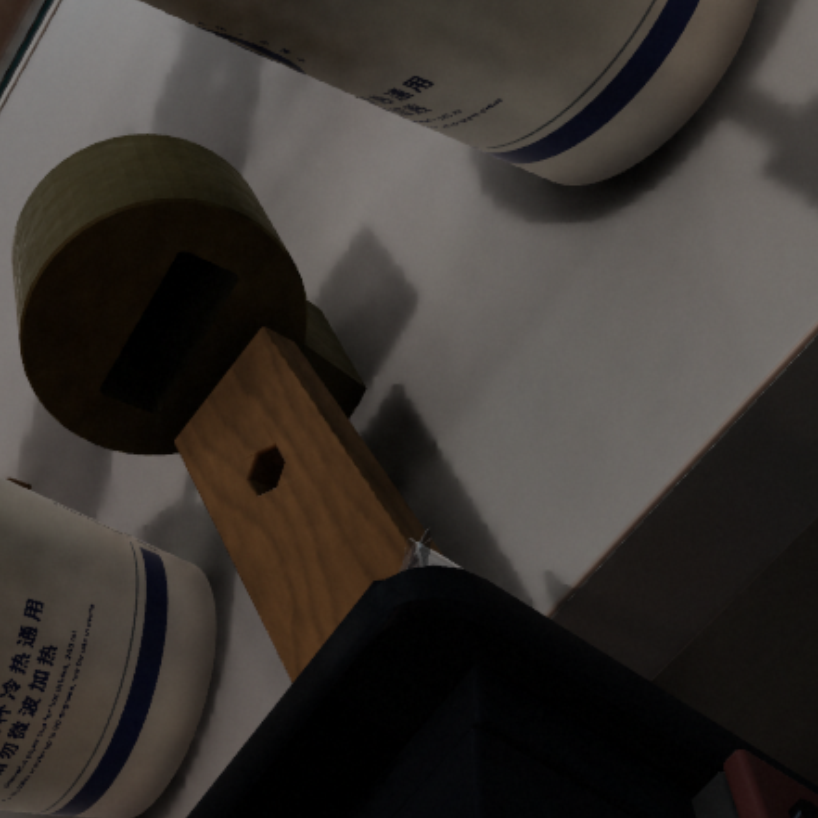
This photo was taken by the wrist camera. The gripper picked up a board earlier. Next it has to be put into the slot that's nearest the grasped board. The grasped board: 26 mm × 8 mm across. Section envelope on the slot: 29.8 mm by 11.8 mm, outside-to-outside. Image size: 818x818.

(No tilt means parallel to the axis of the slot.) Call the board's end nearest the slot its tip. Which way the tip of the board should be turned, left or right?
It should be turned to the right.
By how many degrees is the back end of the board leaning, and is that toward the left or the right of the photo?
6°, toward the right.
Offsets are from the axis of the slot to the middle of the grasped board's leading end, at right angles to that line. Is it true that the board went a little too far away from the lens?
Yes
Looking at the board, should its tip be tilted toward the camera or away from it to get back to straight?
away
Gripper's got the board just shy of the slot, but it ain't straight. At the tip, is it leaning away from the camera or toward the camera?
Toward
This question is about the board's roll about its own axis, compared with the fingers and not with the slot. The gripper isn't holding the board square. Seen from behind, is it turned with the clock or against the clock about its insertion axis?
It's turned with the clock.
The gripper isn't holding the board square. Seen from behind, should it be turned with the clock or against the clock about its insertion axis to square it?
It should be turned against the clock.
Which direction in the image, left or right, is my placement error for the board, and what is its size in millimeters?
Right, 7 mm
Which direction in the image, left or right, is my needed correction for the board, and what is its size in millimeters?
Left, 7 mm
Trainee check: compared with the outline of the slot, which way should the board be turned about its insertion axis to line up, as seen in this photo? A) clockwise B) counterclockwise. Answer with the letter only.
B
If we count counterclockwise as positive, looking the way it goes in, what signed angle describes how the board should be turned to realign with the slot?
7°
